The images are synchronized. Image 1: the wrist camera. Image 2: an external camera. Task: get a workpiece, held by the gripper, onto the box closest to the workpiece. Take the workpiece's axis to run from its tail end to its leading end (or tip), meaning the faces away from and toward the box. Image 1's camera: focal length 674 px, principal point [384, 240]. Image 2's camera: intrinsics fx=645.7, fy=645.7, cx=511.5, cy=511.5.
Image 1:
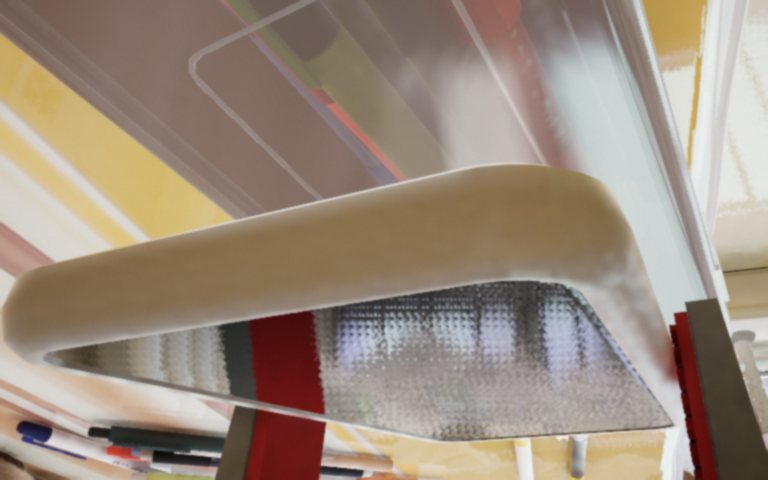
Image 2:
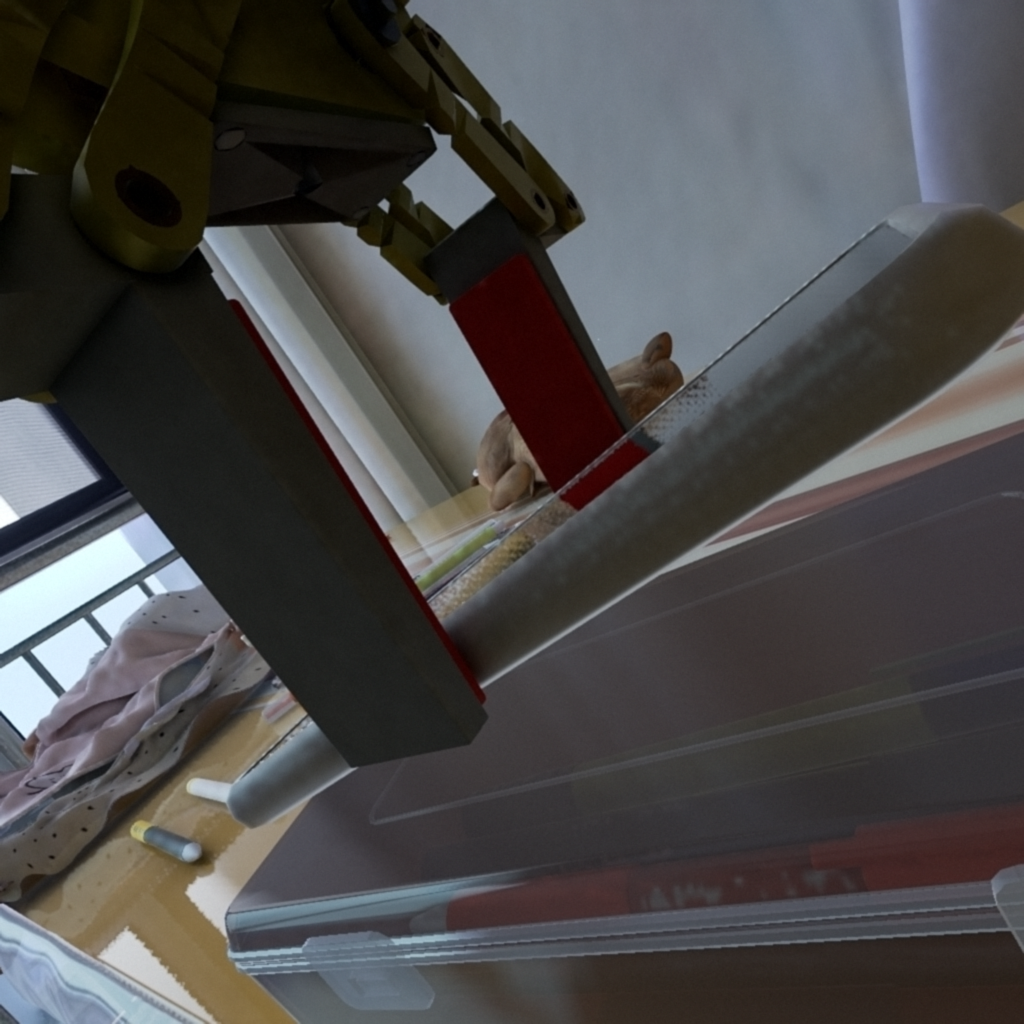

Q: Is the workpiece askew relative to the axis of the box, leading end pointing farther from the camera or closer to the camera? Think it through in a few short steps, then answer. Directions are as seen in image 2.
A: Leading end at [551, 584]
10 mm back along its center line: [514, 543]
If it were straight, that would be at [521, 539]
The difference has a component of 2.1 px farther from the camera
At about 1.26 px/mm, that's 2.1 / 1.26 = 1.7 mm
Its tail end leans asin(1.7 / 10) = 10° that way, so its leading end points closer to the camera
=> closer
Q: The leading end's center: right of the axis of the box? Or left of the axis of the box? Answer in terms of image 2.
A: left
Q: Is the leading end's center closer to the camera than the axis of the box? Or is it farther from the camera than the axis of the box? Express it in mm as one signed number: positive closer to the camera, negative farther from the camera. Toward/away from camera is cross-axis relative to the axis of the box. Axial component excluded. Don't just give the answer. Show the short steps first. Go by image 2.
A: Image 2: leading end at [551, 584], box at [648, 671]
Image 1: leading end at [467, 351], box at [467, 236]
Let g be the gap along the axis, d the offset away from image 2's camera, and s the offset to the right in image 2
s ≈ -5.6 mm
In image 2 it looks 21.7 mm out along the axis: 0.88 g + 0.48 d + 0.01 s = 21.7
In image 1 it looks -1.6 mm across the axis (right is positive): -0.63 d - 0.78 s = -1.6
Solving: g = 19.6 mm, d = 9.5 mm
=> -9.5
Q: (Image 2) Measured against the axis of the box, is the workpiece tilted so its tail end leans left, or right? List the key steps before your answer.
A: Leading end at [551, 584]
10 mm back along its center line: [514, 543]
If it were straight, that would be at [521, 539]
The difference has a component of 7.7 px left
At about 5.57 px/mm, that's 7.7 / 5.57 = 1.4 mm
Its tail end leans asin(1.4 / 10) = 8° that way, so its leading end points right
=> left
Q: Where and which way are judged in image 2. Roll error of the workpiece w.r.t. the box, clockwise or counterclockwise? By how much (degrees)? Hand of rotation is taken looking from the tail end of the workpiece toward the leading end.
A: clockwise, 3°
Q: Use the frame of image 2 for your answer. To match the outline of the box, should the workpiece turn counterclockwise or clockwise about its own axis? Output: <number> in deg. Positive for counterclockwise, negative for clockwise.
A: 3
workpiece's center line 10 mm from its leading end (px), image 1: [470, 403]
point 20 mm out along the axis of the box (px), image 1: [474, 328]
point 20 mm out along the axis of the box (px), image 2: [587, 578]
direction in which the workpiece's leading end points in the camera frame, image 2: [0.66, 0.75, 0.02]
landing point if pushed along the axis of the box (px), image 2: [607, 667]
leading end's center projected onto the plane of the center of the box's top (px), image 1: [462, 266]
